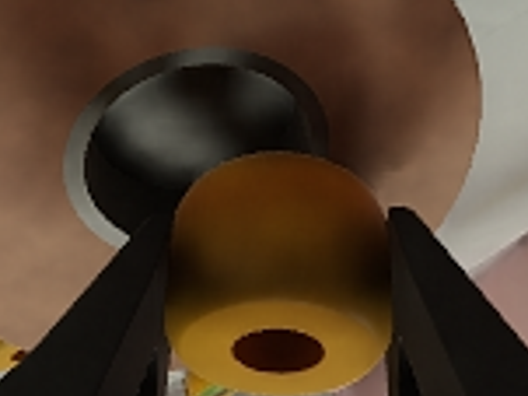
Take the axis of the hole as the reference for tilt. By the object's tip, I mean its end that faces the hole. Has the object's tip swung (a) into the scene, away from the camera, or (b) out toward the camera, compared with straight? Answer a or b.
b

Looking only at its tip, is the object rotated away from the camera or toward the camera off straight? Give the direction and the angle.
Toward the camera, 12°

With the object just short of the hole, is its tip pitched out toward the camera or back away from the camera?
Out toward the camera

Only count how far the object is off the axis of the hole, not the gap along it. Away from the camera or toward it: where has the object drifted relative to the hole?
Away from it

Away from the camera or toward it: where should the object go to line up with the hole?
Toward it

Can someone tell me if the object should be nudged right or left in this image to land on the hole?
It should be nudged left.

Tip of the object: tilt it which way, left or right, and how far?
13° to the left

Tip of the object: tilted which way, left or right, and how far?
13° to the right

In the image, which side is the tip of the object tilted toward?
Right
